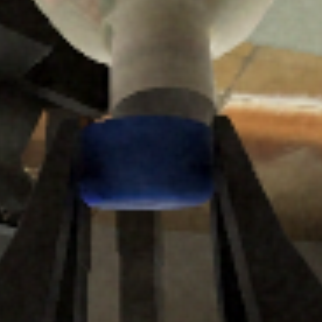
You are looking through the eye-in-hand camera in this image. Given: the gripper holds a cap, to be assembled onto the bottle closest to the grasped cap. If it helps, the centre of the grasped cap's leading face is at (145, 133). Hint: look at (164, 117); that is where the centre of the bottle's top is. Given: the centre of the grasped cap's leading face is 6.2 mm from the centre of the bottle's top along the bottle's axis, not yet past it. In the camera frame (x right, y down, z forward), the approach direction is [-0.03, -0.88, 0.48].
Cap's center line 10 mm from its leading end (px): (146, 178)
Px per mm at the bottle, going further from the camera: 2.4
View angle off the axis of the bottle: 58°
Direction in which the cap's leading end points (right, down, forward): [-0.03, -0.98, 0.21]
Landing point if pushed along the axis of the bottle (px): (144, 108)
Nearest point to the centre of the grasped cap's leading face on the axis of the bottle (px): (165, 141)

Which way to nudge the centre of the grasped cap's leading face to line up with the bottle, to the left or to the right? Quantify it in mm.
4.3 mm right

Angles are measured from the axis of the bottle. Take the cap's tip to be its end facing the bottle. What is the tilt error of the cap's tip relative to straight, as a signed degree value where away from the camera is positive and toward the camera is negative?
-16°

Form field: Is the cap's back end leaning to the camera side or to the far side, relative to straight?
The back end leans 16° to the far side.
